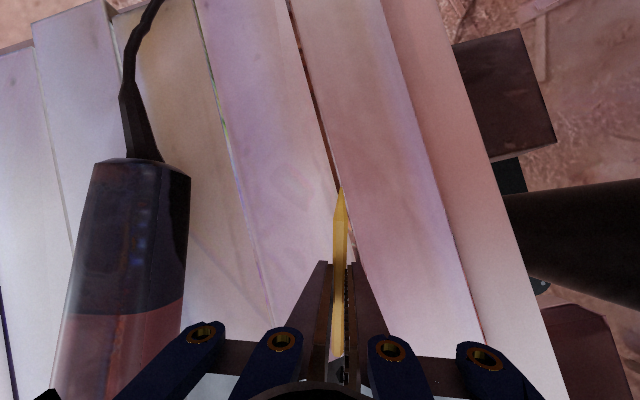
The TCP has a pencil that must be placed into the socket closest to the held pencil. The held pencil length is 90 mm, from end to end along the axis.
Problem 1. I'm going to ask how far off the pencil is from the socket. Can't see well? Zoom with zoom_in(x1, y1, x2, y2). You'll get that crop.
zoom_in(270, 300, 370, 400)
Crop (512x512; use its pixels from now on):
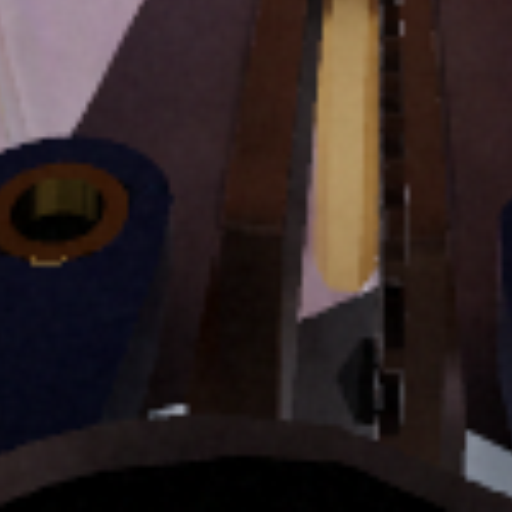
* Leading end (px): (345, 265)
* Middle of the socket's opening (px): (382, 382)
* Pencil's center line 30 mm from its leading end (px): (350, 29)
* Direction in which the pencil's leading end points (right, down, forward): [0.01, 0.95, 0.31]
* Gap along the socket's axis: 11 mm
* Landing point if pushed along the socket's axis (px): (343, 337)
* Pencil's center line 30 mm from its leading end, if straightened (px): (351, 49)

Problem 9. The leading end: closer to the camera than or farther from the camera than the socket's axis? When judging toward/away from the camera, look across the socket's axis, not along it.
Farther

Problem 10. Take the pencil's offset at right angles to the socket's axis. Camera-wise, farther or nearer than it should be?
Farther

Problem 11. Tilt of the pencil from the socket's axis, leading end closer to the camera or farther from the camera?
Closer

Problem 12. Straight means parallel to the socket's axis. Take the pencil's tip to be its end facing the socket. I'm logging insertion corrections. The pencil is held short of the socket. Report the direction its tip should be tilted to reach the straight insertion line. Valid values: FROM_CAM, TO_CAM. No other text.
FROM_CAM

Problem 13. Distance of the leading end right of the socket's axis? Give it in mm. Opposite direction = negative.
-4

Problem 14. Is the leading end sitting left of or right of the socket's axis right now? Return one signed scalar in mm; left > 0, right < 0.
+4
